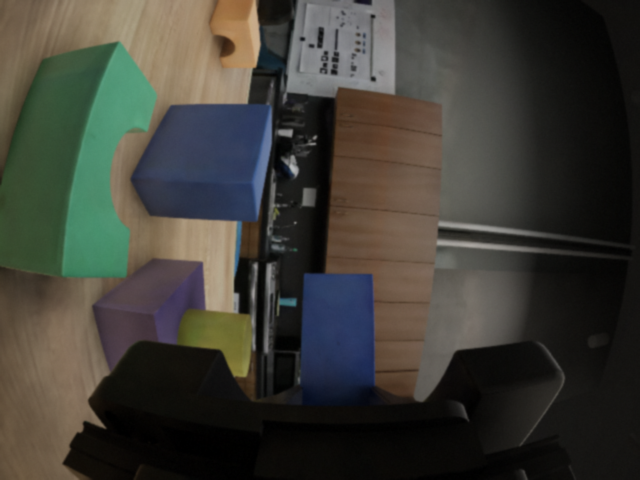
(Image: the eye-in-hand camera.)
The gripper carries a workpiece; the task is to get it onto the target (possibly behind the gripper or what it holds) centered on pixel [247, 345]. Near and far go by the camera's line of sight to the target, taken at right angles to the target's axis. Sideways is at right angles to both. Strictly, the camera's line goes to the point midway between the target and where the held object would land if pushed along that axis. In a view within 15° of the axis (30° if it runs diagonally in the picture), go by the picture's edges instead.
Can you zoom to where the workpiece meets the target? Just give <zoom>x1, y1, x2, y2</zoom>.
<zoom>210, 200, 440, 430</zoom>
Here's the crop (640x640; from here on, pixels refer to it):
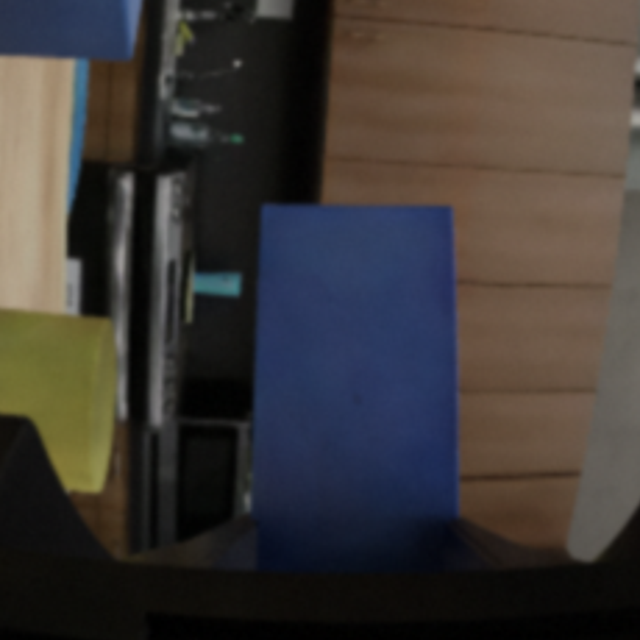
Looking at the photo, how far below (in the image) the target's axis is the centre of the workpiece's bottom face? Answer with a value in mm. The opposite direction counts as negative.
-0.1
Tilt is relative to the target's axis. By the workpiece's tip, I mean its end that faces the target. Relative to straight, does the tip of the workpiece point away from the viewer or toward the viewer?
away
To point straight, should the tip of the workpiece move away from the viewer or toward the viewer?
toward
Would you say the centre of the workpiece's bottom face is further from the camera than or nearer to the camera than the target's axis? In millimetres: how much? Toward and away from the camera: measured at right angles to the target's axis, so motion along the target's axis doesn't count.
Hard to tell from this view: somewhere between 1.0 mm further and 19.0 mm further. I'd look again from closer, or from another side.
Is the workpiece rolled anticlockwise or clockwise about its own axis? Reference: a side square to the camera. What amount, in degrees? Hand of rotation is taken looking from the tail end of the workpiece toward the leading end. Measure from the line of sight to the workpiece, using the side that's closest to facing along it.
3 degrees clockwise
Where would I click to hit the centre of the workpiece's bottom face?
(270, 415)
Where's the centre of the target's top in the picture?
(105, 405)
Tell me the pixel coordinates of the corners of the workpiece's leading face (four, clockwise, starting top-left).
(258, 199), (287, 283), (280, 562), (245, 615)
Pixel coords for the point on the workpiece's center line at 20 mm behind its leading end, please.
(362, 416)
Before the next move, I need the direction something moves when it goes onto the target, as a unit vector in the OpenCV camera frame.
[-1.00, -0.06, -0.07]
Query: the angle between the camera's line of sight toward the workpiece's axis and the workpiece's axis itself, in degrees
85
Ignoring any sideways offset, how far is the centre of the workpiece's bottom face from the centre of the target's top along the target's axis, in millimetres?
35.8 mm
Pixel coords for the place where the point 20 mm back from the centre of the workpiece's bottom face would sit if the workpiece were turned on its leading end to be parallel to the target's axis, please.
(361, 417)
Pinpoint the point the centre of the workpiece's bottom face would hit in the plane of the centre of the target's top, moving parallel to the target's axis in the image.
(108, 405)
